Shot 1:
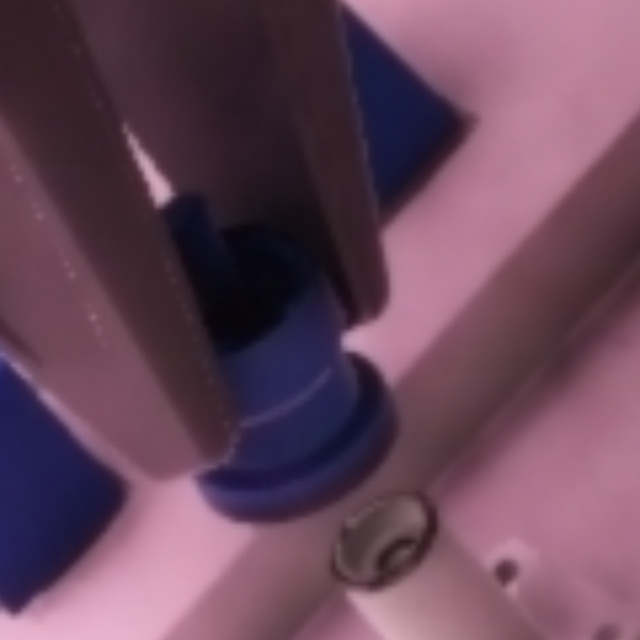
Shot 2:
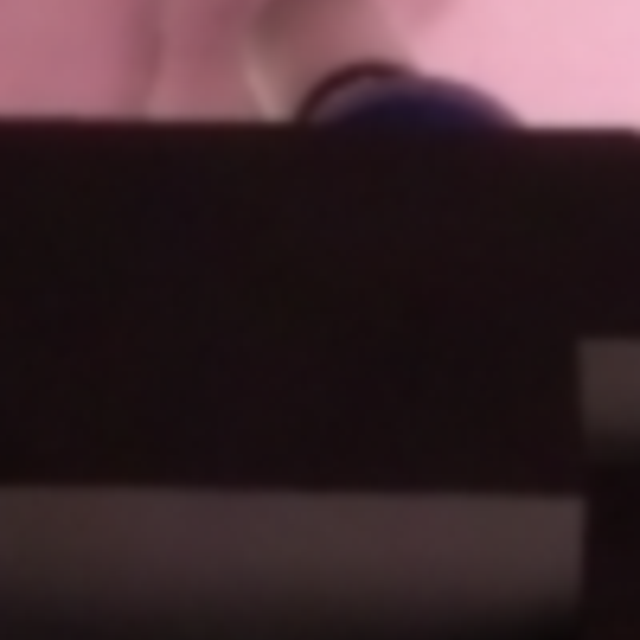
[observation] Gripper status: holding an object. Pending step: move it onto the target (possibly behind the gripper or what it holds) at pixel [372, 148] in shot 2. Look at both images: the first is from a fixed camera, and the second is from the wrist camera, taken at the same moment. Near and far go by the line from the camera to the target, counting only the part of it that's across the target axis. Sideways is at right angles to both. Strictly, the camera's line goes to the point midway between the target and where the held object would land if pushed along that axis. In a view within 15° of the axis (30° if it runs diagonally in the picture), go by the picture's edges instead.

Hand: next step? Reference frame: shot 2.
Swing the object's back end 8° right and 8° to the far side, pivoting on its leading end. Then push it straight on.
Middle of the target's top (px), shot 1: [380, 538]
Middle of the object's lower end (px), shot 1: [301, 454]
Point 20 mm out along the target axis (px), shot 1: [223, 358]
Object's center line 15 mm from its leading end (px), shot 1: [218, 288]
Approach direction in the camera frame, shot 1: [0.52, 0.59, 0.62]
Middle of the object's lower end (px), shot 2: [414, 226]
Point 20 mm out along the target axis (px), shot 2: [455, 310]
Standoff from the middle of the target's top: 9.7 mm
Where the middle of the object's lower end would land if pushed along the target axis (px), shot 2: [376, 153]
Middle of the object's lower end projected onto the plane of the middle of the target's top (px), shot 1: [375, 540]
